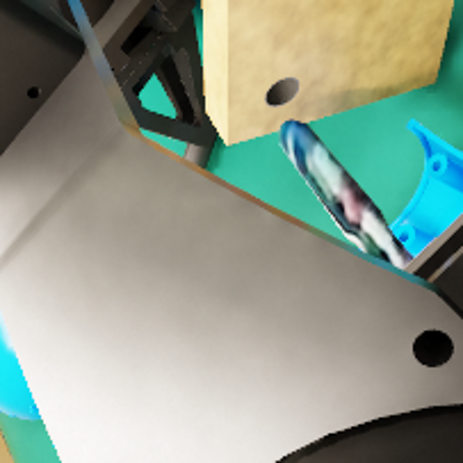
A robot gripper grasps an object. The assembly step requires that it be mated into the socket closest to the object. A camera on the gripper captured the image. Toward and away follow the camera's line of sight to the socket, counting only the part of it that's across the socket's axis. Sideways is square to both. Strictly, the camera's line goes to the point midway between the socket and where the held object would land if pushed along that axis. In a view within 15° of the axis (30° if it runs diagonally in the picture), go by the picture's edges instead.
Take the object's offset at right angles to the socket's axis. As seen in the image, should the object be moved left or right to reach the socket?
Right
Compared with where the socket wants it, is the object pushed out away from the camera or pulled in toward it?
Pushed out
